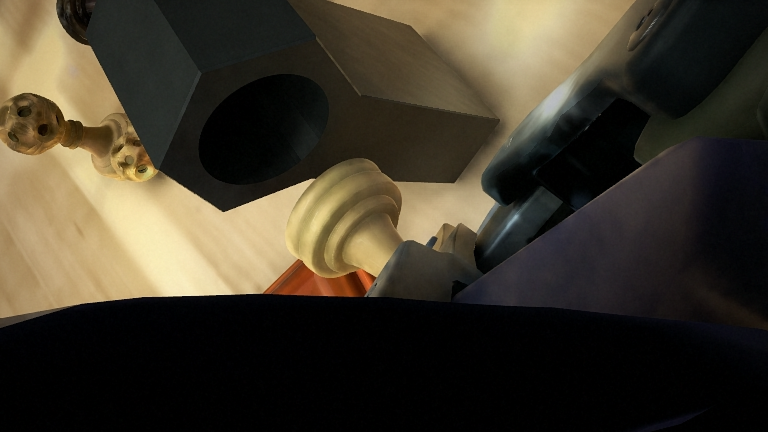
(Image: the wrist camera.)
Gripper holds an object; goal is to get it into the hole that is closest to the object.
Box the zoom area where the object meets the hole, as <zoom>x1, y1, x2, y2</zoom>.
<zoom>120, 30, 420, 330</zoom>
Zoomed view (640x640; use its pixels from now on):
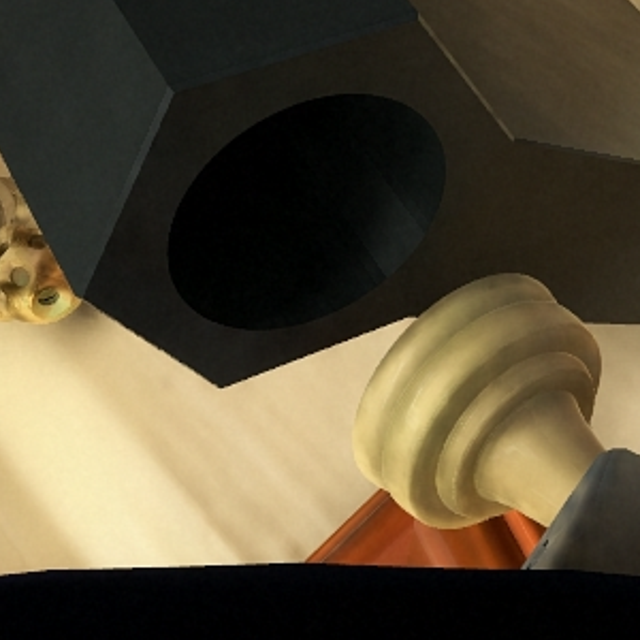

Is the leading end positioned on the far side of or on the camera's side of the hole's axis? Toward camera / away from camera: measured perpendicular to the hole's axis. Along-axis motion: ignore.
far side

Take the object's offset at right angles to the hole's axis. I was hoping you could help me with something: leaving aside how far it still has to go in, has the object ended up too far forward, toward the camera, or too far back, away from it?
back

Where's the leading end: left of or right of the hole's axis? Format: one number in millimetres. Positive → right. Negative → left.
3

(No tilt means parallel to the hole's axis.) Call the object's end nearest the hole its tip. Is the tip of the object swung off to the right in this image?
No.

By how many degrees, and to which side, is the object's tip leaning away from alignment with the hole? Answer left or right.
11 degrees, left
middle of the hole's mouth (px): (312, 218)
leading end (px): (456, 381)
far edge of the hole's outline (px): (365, 294)
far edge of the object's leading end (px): (493, 437)
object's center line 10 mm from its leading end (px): (514, 434)
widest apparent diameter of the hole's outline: 303 px
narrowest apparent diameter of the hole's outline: 202 px
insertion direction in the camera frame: [-0.51, -0.70, 0.50]
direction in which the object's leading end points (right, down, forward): [-0.66, -0.57, 0.49]
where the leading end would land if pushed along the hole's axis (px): (395, 294)
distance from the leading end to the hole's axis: 19 mm
